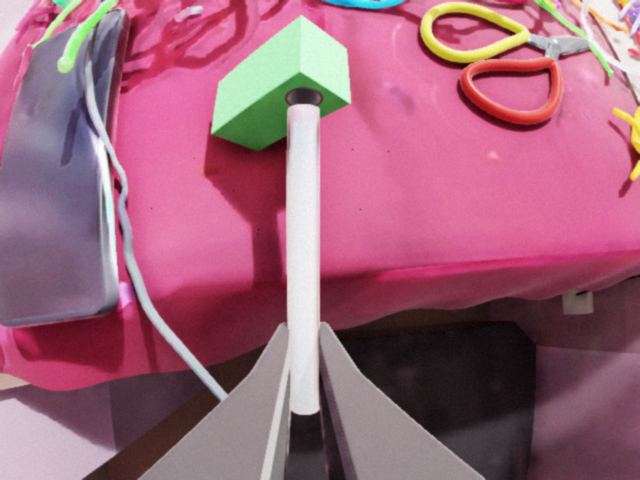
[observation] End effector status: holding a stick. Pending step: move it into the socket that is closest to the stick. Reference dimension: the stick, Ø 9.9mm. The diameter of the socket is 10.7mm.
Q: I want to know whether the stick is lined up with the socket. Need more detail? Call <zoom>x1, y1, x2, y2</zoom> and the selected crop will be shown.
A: <zoom>230, 60, 420, 250</zoom>
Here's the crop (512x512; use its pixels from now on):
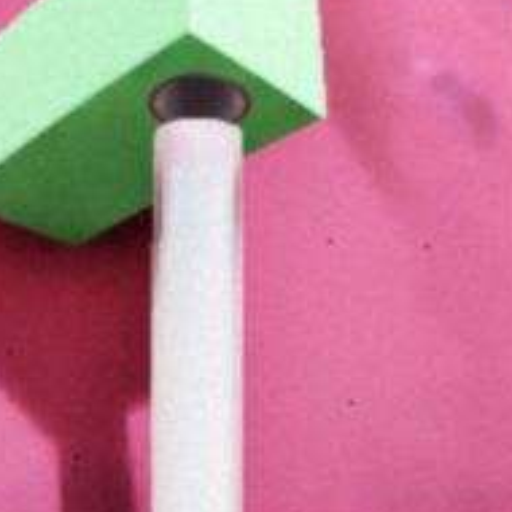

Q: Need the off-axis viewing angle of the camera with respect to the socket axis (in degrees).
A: 54

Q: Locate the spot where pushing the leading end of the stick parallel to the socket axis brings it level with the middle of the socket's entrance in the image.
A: [198, 95]

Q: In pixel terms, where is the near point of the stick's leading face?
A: [198, 118]

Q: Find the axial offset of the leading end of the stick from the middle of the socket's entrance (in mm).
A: 5.6

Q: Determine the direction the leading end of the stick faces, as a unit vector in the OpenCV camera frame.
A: [0.00, -1.00, -0.04]

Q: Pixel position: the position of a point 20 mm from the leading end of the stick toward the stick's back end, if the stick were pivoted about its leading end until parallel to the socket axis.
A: [197, 288]

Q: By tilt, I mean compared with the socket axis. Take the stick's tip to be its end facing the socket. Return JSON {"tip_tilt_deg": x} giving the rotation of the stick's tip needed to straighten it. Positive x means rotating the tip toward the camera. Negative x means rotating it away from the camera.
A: {"tip_tilt_deg": -14}

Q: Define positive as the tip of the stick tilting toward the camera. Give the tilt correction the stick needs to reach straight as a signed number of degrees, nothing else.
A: -14

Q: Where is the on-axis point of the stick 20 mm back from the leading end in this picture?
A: [197, 300]

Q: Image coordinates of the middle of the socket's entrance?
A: [199, 104]

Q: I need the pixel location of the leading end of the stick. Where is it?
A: [198, 133]

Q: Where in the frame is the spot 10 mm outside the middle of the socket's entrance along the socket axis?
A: [198, 172]
